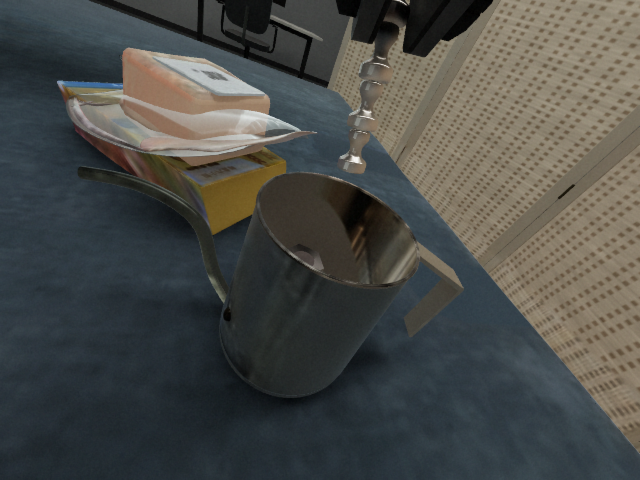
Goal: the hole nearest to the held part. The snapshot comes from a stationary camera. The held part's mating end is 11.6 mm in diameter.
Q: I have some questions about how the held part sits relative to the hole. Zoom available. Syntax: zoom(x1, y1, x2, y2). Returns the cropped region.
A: zoom(180, 60, 480, 360)
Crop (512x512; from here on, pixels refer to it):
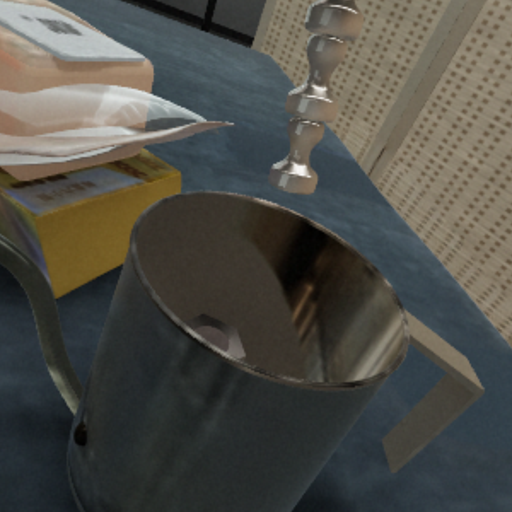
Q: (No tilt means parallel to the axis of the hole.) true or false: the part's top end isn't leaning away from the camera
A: false
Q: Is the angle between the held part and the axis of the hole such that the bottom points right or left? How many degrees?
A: Right, 10 deg
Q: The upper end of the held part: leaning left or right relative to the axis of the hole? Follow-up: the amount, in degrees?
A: Left, 10 deg
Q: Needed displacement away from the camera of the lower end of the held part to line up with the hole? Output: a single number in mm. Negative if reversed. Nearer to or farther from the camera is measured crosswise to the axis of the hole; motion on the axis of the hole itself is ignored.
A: -1.5
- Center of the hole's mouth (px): (210, 340)
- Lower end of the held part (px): (290, 188)
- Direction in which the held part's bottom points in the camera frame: [-0.20, 0.86, 0.47]
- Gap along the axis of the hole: 55.2 mm
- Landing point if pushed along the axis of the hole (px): (220, 340)
